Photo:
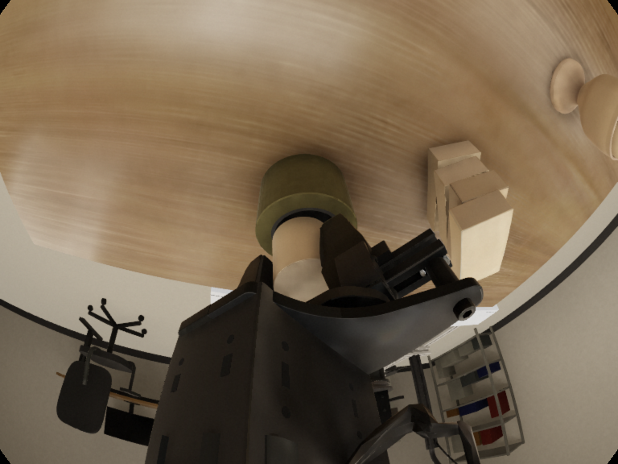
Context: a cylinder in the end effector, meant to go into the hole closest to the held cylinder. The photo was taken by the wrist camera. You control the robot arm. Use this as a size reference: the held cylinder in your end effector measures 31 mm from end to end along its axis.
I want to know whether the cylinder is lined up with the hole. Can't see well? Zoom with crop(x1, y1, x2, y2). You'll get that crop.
crop(230, 210, 360, 340)
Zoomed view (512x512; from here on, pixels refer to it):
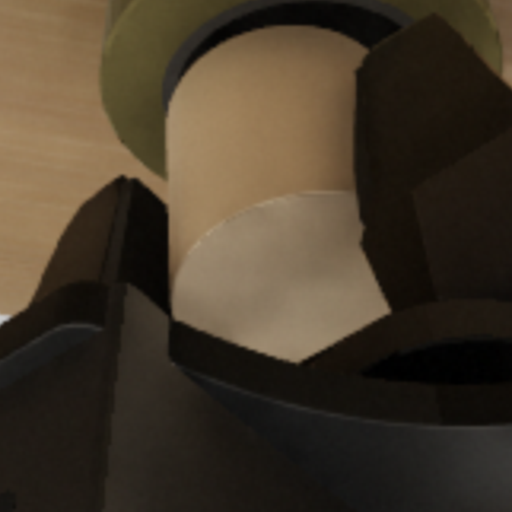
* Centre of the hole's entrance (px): (303, 93)
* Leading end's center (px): (282, 119)
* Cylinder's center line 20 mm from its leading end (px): (298, 227)
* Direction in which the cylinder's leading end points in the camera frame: [-0.12, -0.57, 0.82]
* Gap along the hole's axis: 4.2 mm
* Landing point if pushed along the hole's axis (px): (280, 95)

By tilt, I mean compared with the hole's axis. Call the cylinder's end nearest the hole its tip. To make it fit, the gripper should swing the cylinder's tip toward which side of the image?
Right

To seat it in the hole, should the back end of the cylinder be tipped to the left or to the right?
left

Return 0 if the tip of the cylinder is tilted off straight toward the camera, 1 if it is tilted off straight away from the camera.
1

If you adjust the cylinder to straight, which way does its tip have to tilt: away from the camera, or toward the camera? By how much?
Toward the camera, 12 degrees
